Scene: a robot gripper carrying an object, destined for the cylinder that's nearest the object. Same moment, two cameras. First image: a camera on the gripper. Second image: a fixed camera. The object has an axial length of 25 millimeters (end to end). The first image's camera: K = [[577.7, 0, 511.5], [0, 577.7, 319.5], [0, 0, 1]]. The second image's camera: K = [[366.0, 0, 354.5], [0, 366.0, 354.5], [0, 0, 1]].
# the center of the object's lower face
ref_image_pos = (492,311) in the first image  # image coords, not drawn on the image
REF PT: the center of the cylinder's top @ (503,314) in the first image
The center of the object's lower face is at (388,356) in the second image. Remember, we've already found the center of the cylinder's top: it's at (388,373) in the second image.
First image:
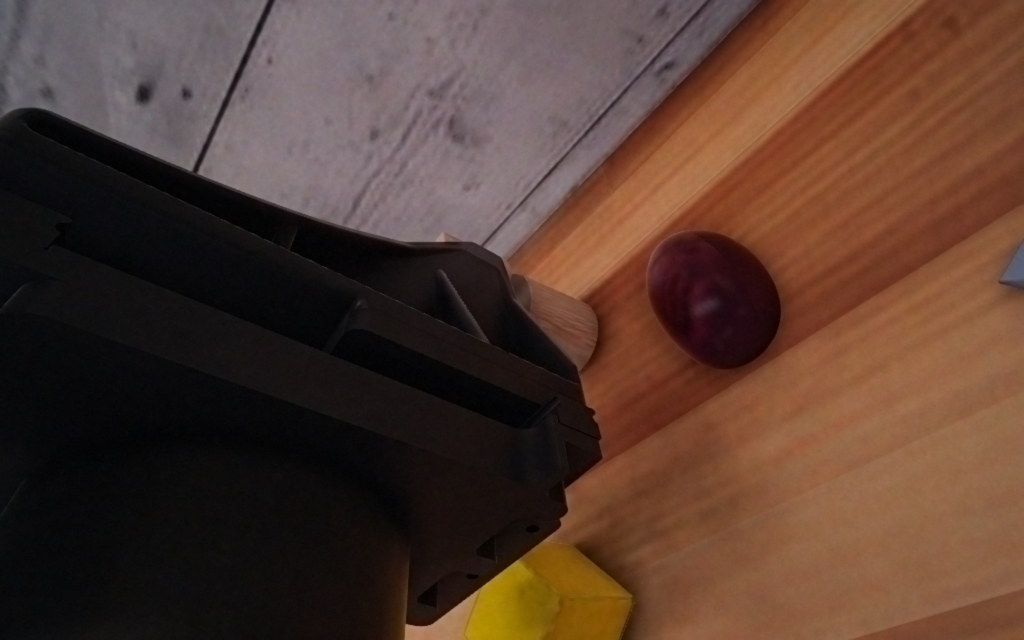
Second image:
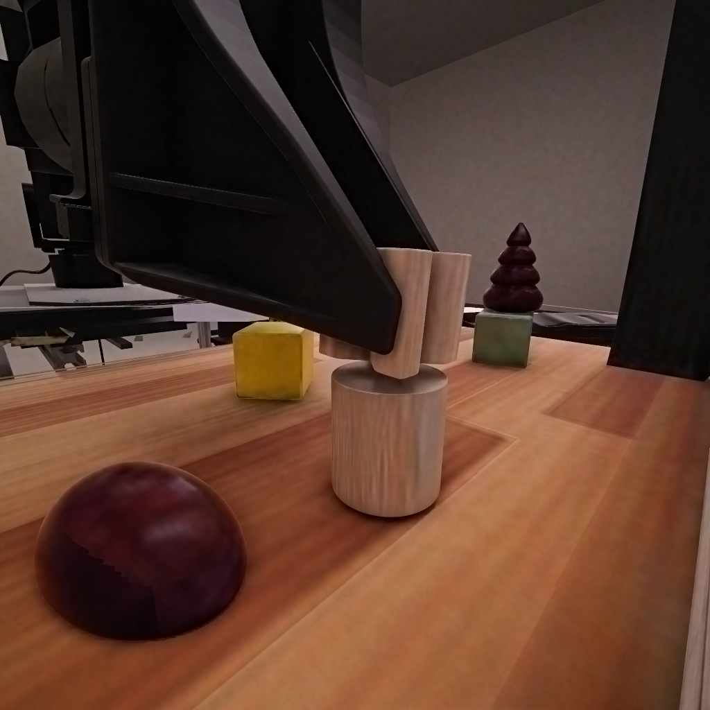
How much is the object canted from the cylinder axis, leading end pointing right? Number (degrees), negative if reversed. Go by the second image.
-3.3

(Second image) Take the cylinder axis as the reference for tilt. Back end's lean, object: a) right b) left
a

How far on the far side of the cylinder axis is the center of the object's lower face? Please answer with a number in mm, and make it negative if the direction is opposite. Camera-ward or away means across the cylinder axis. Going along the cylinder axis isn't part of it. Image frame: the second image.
0.4
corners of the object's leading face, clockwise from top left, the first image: (509,260), (521,316), (475,363), (468,307)
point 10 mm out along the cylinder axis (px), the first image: (478,304)
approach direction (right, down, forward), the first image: [0.77, 0.29, 0.56]
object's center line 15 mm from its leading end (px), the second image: (394,294)
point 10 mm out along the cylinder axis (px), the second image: (390,333)
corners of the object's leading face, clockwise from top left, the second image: (316,352), (379,340), (458,360), (400,380)
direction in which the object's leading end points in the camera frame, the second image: [-0.07, 0.96, 0.26]
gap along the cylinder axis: 4.2 mm
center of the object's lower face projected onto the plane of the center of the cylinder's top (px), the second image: (387,373)
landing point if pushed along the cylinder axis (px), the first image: (503,315)

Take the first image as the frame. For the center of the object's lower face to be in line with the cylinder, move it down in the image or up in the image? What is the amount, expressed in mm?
0.4 mm up

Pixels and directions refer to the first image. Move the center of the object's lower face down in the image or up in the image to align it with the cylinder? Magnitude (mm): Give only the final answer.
0.4 mm up
